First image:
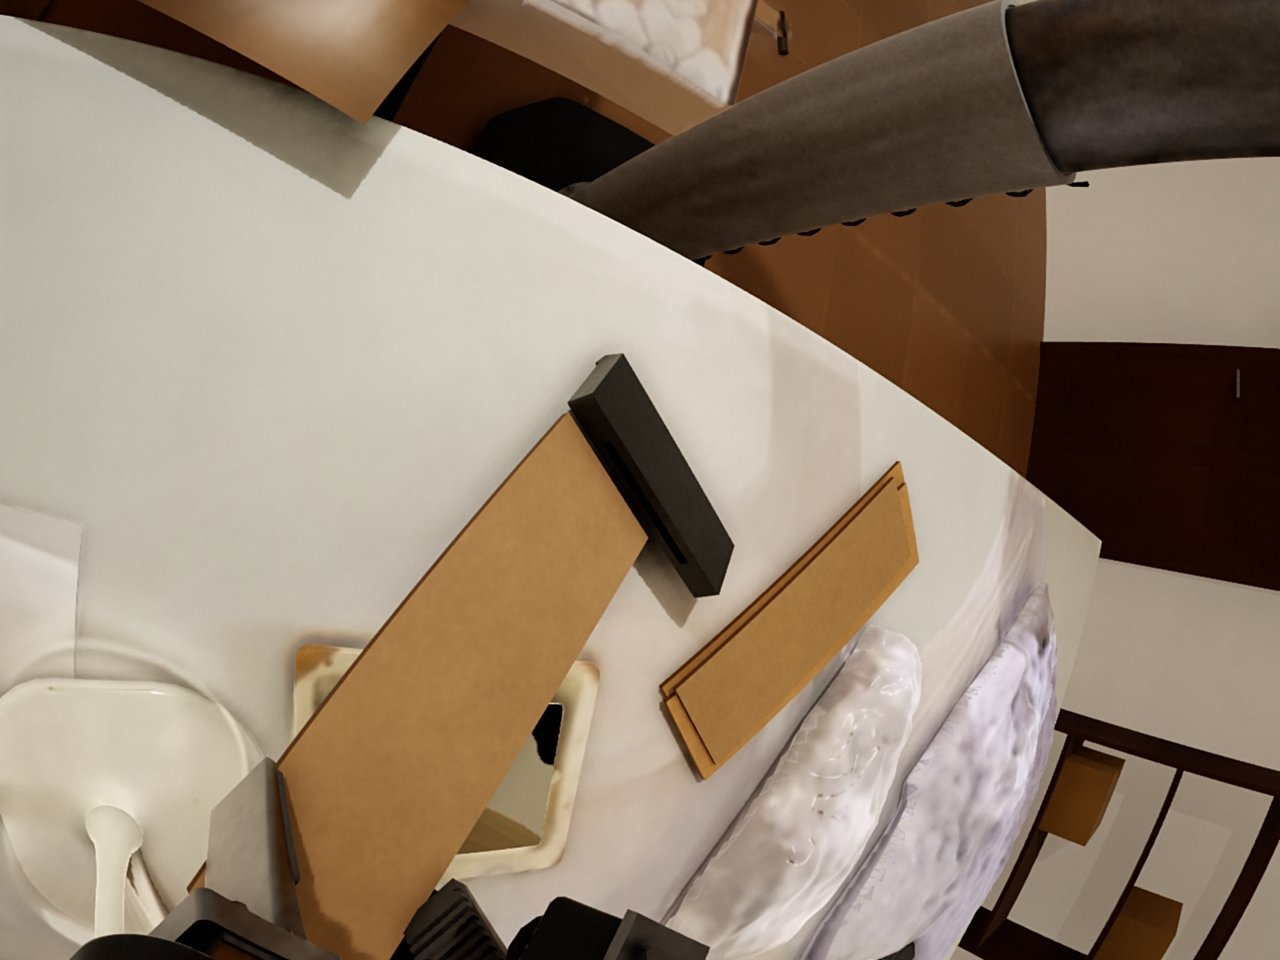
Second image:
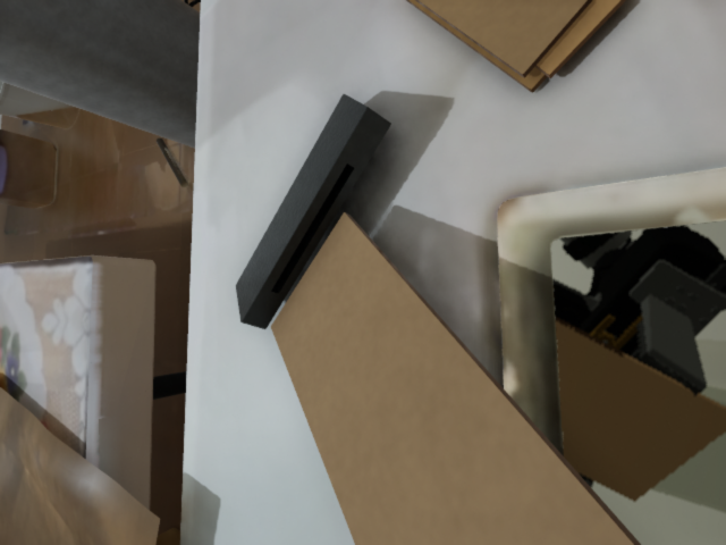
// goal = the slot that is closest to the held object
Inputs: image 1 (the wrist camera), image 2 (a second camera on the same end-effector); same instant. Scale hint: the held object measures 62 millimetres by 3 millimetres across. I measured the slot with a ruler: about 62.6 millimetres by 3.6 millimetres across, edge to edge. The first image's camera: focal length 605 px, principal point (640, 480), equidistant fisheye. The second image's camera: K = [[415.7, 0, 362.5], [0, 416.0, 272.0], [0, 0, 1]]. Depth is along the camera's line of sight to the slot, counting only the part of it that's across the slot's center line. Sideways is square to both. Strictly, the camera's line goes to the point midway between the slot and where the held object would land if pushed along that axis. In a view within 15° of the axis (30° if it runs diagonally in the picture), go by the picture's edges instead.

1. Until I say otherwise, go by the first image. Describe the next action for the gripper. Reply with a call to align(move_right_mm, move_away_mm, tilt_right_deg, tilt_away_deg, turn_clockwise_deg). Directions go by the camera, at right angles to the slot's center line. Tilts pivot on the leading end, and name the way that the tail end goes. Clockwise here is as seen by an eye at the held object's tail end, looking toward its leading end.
align(18.4, 3.7, 4, -5, -1)
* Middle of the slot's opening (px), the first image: (647, 506)
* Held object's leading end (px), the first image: (607, 478)
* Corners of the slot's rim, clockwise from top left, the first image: (602, 443), (610, 441), (687, 562), (680, 564)
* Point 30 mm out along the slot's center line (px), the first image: (620, 561)
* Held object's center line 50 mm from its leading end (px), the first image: (539, 574)
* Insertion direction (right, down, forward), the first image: [0.32, -0.61, 0.72]
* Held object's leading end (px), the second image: (308, 272)
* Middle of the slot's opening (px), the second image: (310, 232)
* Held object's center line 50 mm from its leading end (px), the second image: (354, 352)
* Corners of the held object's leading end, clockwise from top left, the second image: (343, 211), (349, 214), (276, 327), (270, 326)
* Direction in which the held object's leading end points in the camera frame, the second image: [-0.41, -0.54, 0.74]
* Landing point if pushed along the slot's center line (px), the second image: (307, 272)
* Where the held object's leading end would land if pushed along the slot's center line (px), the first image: (608, 477)
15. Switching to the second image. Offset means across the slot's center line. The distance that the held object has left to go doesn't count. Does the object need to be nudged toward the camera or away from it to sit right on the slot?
Toward it
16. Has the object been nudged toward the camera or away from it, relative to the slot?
Away from it
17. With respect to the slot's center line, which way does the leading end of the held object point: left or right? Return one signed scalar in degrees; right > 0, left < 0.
-4.0
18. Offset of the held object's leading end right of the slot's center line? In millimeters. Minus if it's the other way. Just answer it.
-8.2
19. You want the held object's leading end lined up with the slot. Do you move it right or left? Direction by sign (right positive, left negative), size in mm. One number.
+8.2
